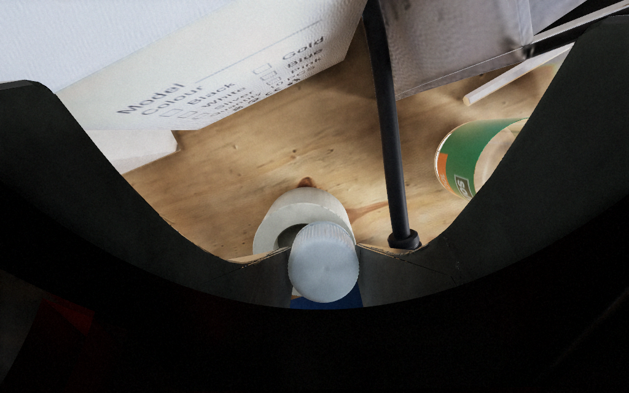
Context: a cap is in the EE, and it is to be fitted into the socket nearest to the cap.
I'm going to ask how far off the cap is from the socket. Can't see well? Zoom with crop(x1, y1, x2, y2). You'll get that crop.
crop(240, 180, 400, 340)
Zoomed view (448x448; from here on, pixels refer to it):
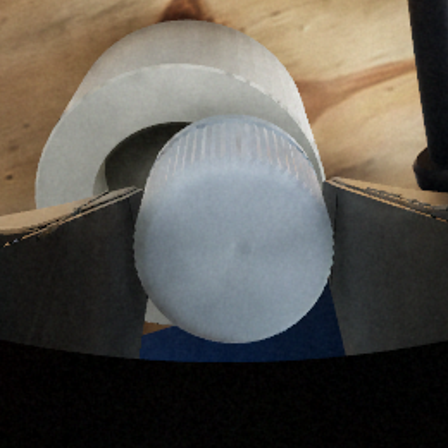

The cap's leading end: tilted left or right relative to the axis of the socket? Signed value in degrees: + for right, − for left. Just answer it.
1

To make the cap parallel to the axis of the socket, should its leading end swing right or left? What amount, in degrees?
1° left

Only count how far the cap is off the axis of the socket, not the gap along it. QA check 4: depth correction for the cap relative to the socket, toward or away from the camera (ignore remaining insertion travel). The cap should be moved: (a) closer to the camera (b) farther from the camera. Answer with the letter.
b

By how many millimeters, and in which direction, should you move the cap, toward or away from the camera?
3 mm away from the camera

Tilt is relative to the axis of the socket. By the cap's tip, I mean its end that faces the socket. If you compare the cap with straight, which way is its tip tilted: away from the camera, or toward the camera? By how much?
Away from the camera, 5 degrees

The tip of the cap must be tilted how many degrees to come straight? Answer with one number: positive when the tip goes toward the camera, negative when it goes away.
+5°

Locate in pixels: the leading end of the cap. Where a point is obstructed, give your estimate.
(232, 195)

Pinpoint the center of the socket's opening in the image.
(180, 203)

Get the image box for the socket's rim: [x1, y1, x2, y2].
[92, 121, 269, 280]

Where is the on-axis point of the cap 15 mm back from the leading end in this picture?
(232, 232)

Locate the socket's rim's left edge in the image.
(92, 200)

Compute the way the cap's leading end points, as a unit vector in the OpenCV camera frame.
[0.03, -0.18, 0.98]

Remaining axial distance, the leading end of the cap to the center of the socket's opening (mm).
2 mm

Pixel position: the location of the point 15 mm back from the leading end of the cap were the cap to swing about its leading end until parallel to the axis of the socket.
(233, 239)

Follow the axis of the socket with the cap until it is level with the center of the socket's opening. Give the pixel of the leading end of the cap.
(232, 189)
